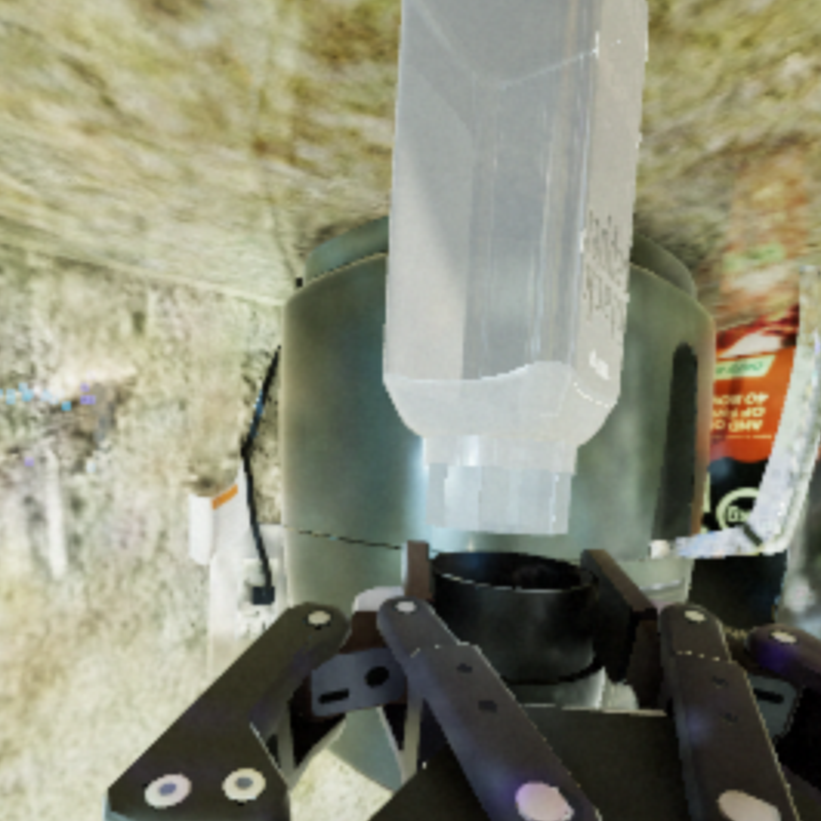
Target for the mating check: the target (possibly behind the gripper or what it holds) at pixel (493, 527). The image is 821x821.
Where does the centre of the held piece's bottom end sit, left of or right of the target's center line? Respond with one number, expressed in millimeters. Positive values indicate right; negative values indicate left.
5.4
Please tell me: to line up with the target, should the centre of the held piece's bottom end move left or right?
Left
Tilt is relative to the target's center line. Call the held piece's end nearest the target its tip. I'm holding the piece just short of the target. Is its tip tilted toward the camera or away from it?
Toward the camera.
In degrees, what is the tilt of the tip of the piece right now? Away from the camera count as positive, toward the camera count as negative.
-4.5°
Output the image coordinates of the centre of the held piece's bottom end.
(510, 566)
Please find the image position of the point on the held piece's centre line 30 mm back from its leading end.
(502, 669)
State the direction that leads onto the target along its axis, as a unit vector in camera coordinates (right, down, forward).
[0.06, -1.00, -0.08]
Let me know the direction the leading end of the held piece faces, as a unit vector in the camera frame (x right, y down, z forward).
[0.04, -0.99, -0.15]
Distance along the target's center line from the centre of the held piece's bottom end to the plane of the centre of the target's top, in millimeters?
10.1 mm
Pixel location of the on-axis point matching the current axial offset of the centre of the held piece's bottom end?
(491, 561)
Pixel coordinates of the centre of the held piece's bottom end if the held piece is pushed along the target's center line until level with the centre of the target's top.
(512, 530)
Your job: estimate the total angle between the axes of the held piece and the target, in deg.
4.5 degrees
